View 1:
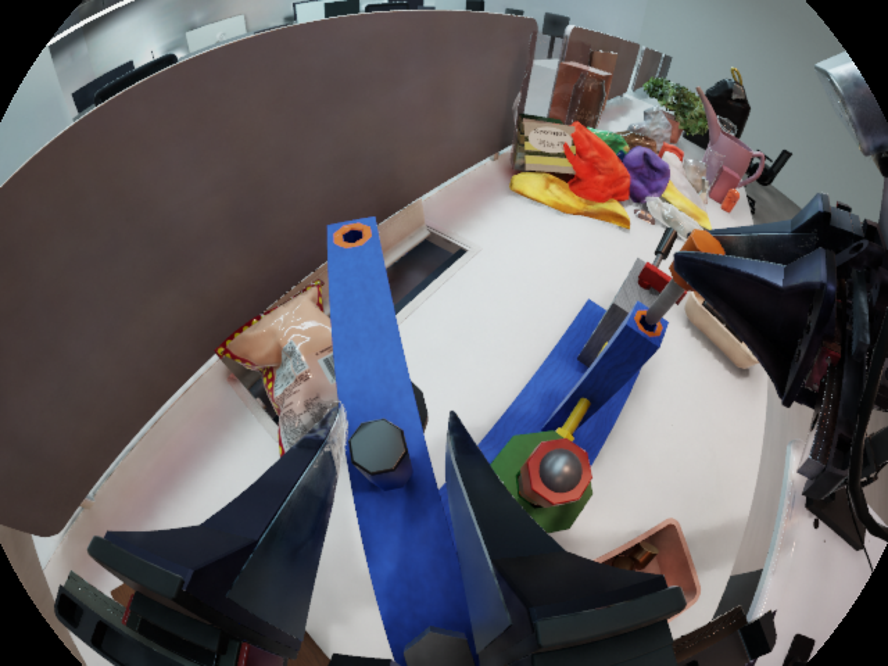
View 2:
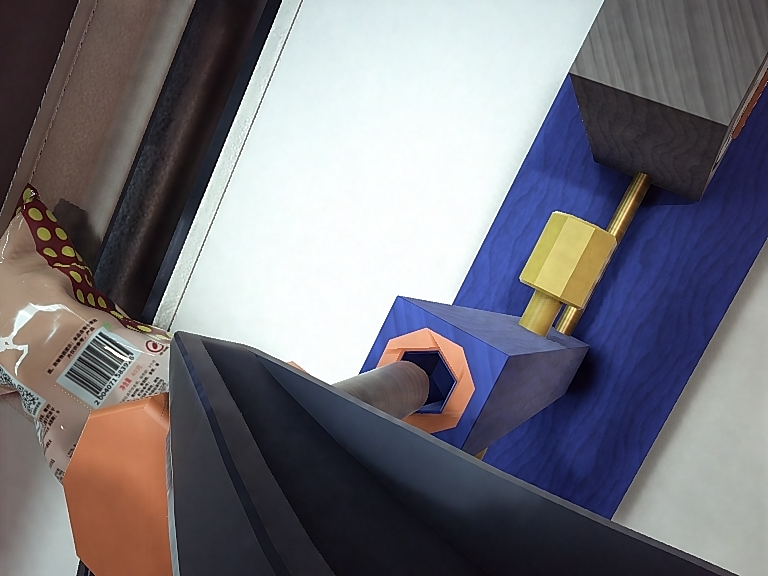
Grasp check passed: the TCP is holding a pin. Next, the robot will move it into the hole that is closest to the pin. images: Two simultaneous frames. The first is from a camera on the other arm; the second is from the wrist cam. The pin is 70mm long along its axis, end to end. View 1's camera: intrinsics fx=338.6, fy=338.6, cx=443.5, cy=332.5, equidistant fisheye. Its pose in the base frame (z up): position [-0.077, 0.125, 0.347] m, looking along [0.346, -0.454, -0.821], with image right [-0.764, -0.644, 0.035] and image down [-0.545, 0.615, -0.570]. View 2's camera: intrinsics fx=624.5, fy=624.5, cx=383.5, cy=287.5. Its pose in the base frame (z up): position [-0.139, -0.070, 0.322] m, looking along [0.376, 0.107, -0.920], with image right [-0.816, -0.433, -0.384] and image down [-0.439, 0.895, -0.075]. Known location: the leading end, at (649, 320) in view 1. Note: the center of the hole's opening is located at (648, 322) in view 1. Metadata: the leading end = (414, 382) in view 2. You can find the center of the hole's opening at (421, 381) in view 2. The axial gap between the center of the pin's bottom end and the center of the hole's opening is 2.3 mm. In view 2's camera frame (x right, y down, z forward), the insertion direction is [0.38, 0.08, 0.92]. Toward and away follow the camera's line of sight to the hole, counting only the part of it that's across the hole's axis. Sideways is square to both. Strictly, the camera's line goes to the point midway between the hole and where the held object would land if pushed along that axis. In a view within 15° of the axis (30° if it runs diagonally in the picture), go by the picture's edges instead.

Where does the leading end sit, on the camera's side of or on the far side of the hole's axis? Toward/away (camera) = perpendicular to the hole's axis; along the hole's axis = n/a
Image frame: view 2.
Far side
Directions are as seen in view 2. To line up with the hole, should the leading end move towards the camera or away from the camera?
Towards
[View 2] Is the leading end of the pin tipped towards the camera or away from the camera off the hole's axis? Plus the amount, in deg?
Towards, 4 degrees
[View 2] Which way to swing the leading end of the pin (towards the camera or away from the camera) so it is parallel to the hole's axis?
Away
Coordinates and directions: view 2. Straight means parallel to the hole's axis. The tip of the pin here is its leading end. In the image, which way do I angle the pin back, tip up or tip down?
Tip down
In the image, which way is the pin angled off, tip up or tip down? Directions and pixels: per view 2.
Tip up
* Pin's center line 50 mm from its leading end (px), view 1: (689, 269)
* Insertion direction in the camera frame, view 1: [-0.03, 0.57, 0.82]
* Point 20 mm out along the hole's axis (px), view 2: (383, 389)
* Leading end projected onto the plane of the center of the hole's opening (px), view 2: (417, 381)
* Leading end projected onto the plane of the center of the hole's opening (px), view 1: (647, 322)
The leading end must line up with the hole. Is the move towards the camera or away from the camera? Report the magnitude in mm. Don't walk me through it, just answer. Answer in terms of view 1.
Away, 0.5 mm
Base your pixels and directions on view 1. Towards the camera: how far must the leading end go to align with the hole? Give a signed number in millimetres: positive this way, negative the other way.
-0.5
